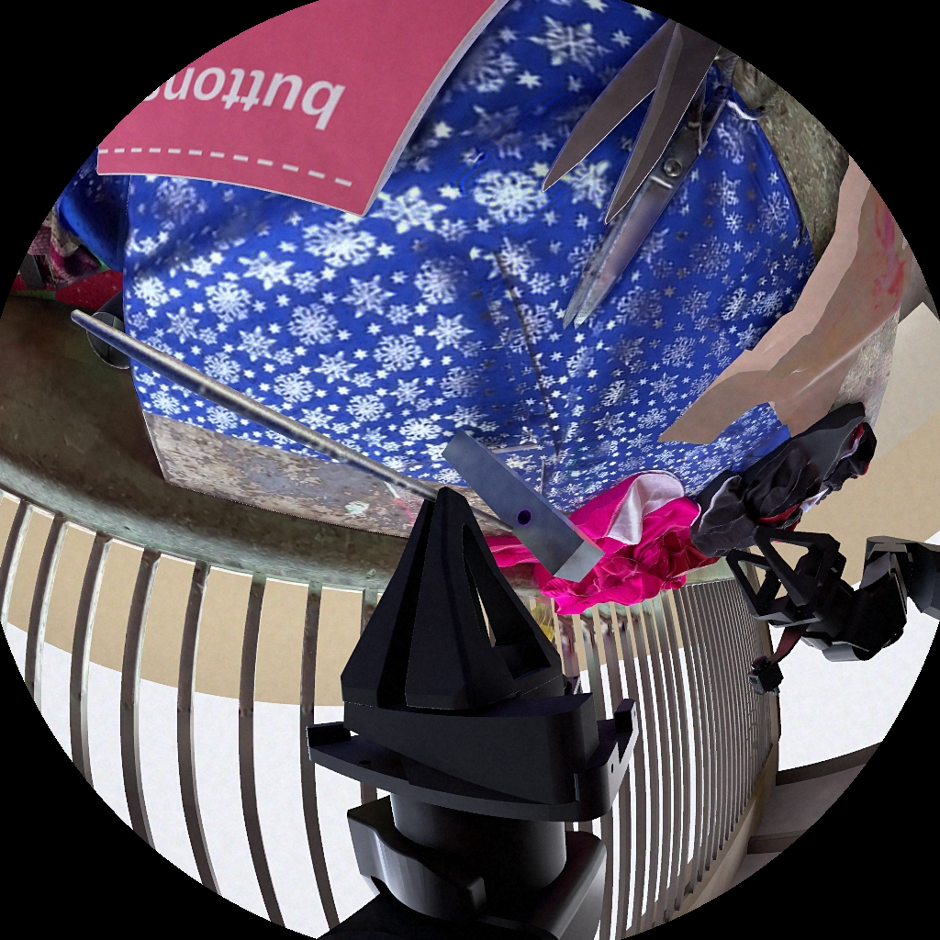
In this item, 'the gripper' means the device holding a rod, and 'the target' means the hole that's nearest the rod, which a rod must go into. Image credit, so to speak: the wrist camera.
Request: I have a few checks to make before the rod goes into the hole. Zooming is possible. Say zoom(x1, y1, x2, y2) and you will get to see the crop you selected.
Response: zoom(460, 460, 560, 560)
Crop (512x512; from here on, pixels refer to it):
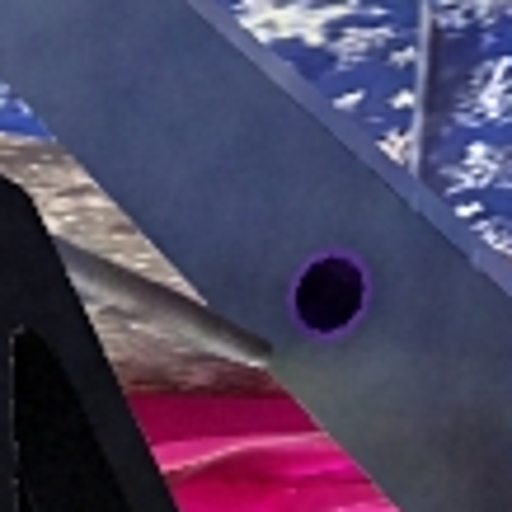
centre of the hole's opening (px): (329, 293)
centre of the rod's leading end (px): (265, 355)
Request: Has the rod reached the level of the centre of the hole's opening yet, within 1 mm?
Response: yes
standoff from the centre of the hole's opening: 0.2 mm
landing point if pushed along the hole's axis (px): (267, 356)
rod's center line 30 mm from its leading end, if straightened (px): (96, 278)
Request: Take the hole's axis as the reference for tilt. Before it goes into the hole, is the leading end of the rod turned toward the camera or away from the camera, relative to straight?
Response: away
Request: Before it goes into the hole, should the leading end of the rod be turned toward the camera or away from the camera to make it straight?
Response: toward
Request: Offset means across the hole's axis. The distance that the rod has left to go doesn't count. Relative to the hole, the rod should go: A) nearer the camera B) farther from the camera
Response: A
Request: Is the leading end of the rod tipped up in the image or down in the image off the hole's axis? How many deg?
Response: 0 deg
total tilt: 6 deg
